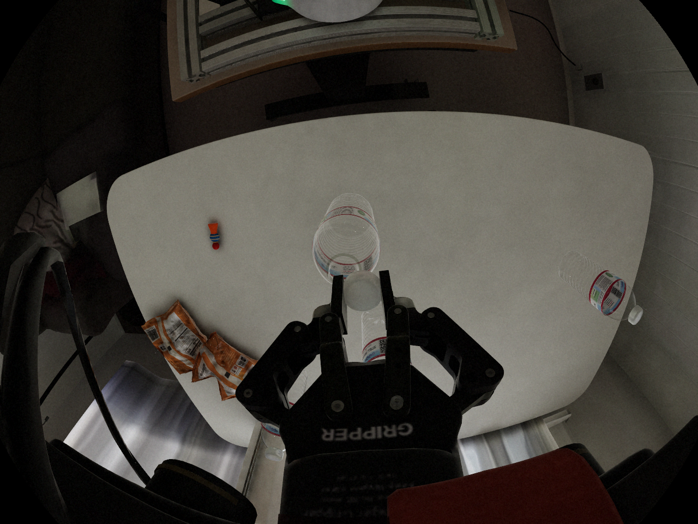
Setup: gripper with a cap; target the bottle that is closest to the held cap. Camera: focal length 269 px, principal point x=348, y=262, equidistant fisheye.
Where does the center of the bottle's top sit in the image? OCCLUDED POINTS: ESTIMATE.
x=343, y=276
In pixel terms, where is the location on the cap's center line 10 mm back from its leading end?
x=362, y=294
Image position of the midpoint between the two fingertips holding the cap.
x=361, y=282
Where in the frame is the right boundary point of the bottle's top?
x=358, y=276
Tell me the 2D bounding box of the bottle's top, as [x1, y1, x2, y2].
[328, 262, 358, 289]
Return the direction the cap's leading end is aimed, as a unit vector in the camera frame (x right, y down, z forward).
[0.03, -0.29, 0.96]
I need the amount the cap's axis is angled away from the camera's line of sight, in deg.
23°
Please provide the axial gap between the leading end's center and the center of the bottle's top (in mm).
8 mm
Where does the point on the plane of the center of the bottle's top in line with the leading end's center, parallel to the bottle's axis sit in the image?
x=362, y=283
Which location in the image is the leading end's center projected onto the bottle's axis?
x=342, y=281
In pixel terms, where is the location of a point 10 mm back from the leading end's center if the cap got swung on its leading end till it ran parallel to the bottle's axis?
x=362, y=295
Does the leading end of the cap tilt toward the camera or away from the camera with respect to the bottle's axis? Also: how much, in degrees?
away, 6°
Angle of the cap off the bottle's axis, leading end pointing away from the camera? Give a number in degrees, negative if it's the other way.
6
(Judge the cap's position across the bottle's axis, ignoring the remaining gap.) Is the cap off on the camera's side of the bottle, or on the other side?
the other side
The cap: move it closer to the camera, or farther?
Closer
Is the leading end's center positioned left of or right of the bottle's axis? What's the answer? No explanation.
right
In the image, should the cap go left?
Yes
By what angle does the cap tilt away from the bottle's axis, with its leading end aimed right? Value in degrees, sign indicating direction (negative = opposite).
1
